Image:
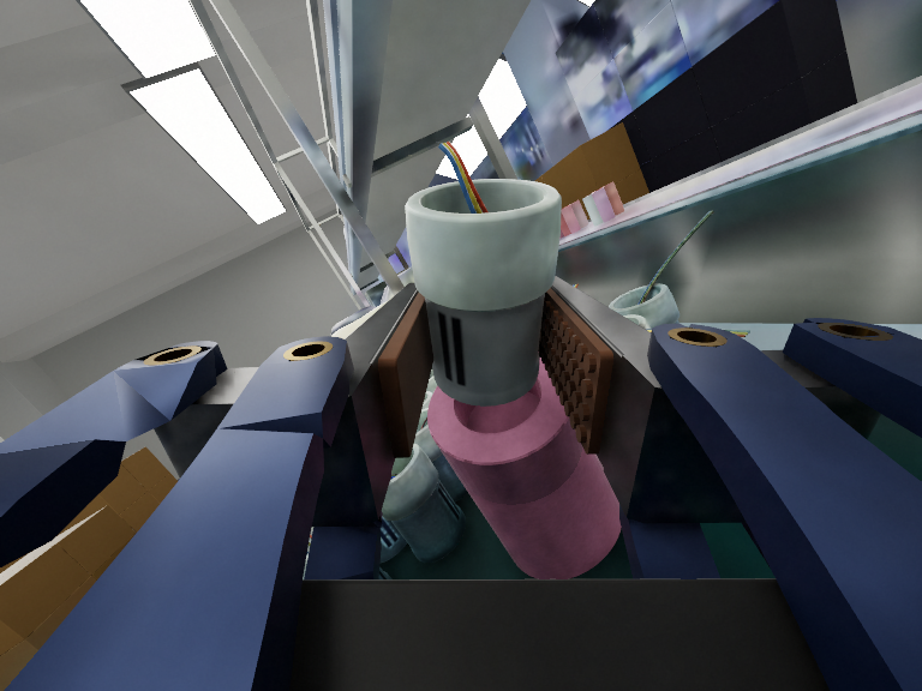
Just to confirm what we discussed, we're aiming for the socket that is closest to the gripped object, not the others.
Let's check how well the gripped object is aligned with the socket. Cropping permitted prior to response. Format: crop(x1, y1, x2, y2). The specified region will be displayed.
crop(200, 90, 750, 640)
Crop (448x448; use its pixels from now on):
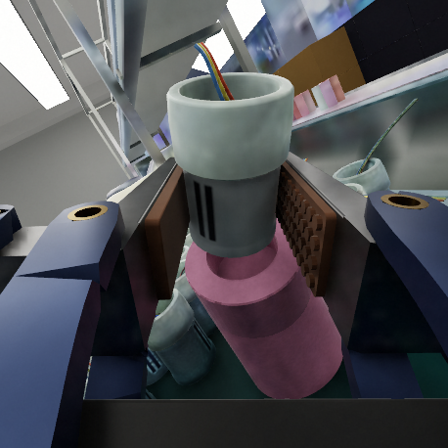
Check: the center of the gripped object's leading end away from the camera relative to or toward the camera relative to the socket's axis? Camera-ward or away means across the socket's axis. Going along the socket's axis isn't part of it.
Toward
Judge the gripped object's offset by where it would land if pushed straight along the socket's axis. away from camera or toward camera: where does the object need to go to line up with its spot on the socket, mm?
away from camera, 7.8 mm
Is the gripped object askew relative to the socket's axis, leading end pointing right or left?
Left
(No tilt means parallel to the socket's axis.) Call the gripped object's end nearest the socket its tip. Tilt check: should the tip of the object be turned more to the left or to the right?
right
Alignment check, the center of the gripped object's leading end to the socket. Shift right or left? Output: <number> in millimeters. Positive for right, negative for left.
0.0
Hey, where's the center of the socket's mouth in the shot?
[240, 248]
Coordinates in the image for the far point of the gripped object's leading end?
[222, 202]
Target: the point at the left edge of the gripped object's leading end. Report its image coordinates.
[189, 234]
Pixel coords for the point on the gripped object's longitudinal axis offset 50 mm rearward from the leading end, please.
[229, 94]
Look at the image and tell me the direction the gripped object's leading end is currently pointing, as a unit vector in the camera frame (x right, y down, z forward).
[0.06, 0.79, 0.61]
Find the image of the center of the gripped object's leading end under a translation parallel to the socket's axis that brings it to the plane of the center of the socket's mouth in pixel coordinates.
[245, 260]
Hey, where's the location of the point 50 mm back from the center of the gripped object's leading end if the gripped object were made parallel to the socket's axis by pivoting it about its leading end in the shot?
[183, 104]
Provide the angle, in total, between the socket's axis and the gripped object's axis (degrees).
15°
